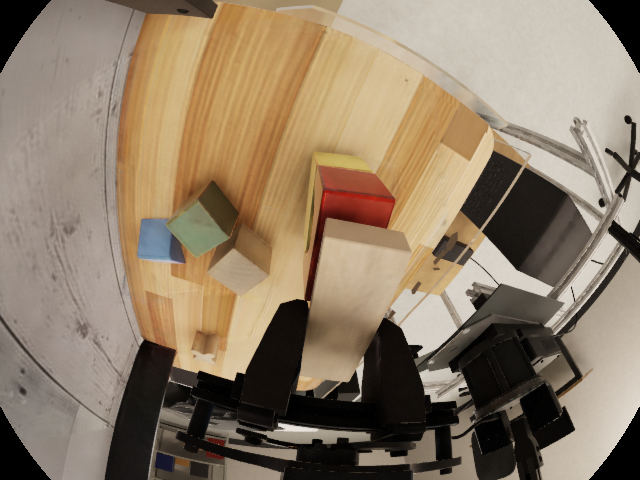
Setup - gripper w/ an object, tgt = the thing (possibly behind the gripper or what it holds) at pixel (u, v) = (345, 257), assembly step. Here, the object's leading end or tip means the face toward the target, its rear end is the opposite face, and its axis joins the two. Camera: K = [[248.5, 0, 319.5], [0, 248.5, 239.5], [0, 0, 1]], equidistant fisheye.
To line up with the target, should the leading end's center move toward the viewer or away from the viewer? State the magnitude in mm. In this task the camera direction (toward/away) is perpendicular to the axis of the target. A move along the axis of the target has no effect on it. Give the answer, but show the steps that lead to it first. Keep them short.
Leading end at (341, 309), target at (345, 257)
Gap along the axis ≈ 11.5 mm
Pushed straight on, it lands at (337, 291)
Its miss has a component of 31.8 px away from the viewer
Scale that way ≈ 1.55 px/mm
Offset = 31.8 / 1.55 = 20.5 mm
Final answer: Toward, 20.5 mm

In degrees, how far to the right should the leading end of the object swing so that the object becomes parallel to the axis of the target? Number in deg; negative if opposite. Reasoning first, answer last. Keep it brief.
Leading end at (341, 309)
10 mm back along its center line: (340, 326)
If it were straight, that would be at (344, 327)
The difference has a component of 3.5 px to the left
At about 2.33 px/mm, that's 3.5 / 2.33 = 1.5 mm
Its rear end leans asin(1.5 / 10) = 9° that way, so its leading end points to the right
Final answer: -9

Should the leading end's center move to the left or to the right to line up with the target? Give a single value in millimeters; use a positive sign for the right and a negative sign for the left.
6.9

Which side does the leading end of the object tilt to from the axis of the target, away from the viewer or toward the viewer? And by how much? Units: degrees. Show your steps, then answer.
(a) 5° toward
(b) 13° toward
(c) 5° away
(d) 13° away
Leading end at (341, 309)
10 mm back along its center line: (340, 326)
If it were straight, that would be at (344, 327)
The difference has a component of 1.2 px toward the viewer
At about 1.29 px/mm, that's 1.2 / 1.29 = 0.9 mm
Its rear end leans asin(0.9 / 10) = 5° that way, so its leading end points away from the viewer
Final answer: c

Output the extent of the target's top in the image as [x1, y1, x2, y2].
[303, 189, 398, 304]

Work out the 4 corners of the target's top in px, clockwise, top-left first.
(323, 189), (398, 199), (360, 304), (303, 302)

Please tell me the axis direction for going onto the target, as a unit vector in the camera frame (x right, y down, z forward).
[-0.08, -0.57, 0.82]

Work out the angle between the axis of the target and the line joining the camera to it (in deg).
40°
